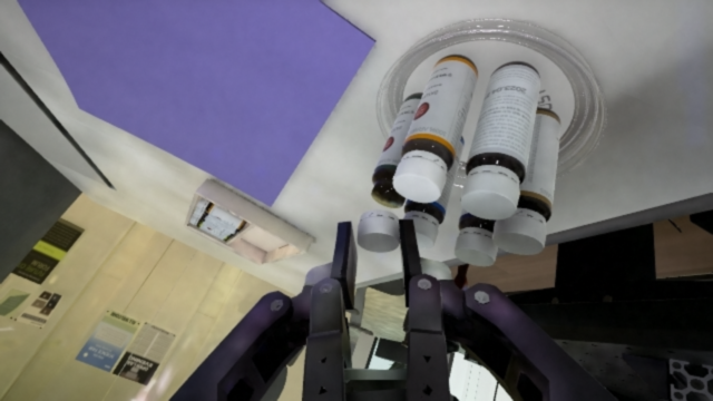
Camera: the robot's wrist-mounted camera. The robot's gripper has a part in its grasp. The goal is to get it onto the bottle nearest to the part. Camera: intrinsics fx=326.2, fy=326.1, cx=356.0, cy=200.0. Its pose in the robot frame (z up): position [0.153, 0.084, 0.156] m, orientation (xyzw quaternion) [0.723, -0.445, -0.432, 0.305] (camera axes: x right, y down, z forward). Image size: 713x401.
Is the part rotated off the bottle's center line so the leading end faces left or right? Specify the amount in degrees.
14° left
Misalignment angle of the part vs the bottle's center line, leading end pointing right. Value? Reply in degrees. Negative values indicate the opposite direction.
-14
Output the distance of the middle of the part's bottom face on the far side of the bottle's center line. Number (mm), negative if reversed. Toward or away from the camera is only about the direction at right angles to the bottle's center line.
3.2
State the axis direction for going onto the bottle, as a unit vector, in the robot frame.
[0.00, 0.00, -1.00]
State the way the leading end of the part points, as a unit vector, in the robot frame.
[-0.18, 0.22, -0.96]
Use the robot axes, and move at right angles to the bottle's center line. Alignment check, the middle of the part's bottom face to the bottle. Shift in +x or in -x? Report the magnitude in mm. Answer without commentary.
3.2 mm +x
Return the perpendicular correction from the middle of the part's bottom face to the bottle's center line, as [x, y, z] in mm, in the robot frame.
[3.2, 0.7, 0.0]
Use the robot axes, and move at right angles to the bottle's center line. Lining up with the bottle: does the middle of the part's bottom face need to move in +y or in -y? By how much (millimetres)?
0.7 mm +y
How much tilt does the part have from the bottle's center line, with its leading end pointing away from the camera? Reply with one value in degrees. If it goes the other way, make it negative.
8
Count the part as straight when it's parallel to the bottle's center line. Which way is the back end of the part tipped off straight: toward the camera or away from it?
The back end is tipped toward the camera.
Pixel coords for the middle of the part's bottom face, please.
[379, 220]
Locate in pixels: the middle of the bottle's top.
[387, 198]
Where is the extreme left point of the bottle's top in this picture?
[371, 192]
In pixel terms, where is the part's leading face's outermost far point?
[376, 230]
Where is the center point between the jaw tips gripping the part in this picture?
[378, 235]
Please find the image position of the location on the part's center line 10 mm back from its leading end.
[378, 237]
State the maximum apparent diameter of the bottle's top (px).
34
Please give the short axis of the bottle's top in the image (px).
16
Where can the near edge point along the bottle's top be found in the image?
[390, 190]
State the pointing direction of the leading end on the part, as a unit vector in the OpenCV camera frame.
[0.10, -0.82, 0.57]
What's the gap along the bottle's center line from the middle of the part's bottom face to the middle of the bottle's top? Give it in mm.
11.9 mm
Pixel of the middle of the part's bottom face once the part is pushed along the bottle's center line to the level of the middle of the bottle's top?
[386, 201]
